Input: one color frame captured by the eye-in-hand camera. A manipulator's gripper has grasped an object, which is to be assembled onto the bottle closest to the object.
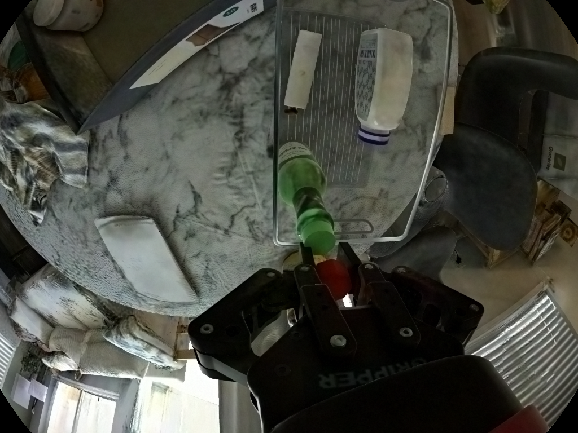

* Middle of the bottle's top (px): [320, 243]
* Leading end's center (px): [329, 274]
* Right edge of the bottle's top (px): [335, 238]
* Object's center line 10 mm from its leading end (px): [332, 284]
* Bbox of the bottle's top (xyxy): [304, 230, 335, 255]
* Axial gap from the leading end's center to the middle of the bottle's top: 21.0 mm
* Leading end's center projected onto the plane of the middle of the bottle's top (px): [323, 252]
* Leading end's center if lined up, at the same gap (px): [326, 265]
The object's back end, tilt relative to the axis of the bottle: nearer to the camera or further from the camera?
Nearer
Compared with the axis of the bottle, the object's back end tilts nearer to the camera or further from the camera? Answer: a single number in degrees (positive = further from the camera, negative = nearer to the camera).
-11.5
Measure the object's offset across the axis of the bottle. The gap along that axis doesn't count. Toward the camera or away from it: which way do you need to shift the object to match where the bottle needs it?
Toward
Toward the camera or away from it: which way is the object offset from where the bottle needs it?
Away
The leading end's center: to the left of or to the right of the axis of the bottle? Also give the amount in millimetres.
Right, 0.1 mm
